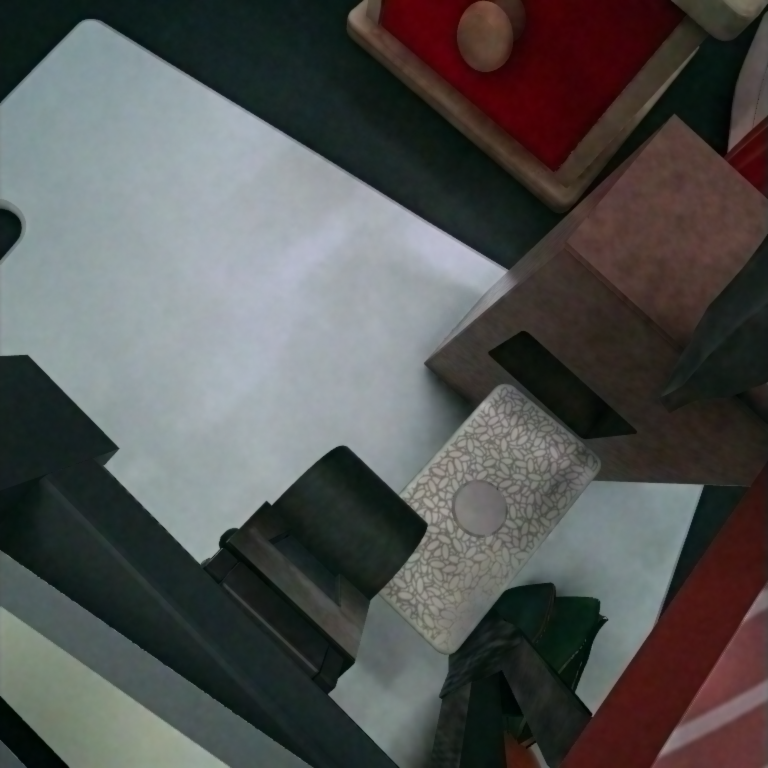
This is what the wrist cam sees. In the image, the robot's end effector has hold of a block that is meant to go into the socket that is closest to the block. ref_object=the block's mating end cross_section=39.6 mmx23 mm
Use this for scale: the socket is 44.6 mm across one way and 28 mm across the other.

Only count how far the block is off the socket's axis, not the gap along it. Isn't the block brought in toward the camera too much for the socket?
No

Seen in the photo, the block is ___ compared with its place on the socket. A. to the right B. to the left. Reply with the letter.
A

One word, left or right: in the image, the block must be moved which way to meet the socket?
left

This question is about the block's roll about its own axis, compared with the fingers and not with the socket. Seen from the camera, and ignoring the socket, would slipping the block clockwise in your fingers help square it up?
Yes

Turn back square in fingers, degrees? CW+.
+11°

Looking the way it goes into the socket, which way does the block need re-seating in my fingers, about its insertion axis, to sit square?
Clockwise

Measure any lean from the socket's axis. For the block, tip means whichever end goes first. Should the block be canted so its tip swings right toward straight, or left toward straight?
Left

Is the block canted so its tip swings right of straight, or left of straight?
Right

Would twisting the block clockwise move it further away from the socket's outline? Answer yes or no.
No

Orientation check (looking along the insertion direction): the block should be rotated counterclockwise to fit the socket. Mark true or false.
False

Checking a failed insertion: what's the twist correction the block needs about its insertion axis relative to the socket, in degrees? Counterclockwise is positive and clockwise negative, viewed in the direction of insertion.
-11°
